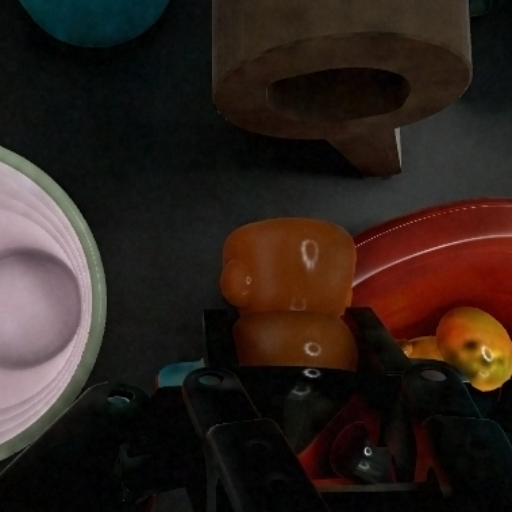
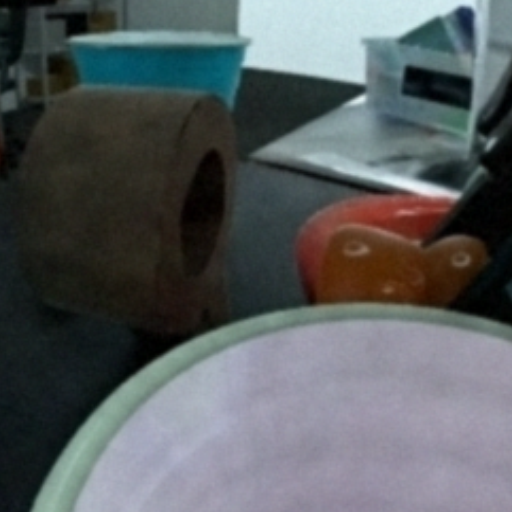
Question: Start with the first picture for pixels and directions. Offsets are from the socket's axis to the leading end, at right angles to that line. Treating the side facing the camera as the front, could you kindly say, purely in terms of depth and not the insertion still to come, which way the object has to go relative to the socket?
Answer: Toward the front

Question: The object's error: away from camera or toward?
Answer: Away from the camera.

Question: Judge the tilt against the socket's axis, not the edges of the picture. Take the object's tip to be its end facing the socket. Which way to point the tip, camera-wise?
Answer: Toward the camera.

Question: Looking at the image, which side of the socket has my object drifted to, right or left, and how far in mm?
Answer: Left, 15 mm

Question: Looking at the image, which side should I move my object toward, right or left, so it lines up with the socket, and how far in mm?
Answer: Right, 15 mm
